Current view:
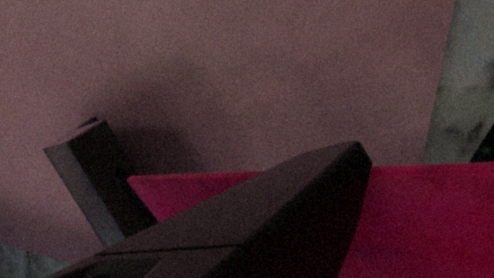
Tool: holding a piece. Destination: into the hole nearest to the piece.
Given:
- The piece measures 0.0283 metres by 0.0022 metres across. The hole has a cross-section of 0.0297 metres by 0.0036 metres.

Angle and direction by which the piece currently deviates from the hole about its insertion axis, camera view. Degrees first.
8° counterclockwise

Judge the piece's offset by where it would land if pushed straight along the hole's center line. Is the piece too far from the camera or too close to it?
Too close to the camera, by 3 mm.

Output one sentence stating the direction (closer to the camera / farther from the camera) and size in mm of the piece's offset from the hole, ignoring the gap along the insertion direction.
The piece is 3 mm closer to the camera.

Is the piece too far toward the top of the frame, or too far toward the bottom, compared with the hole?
Too far toward the bottom
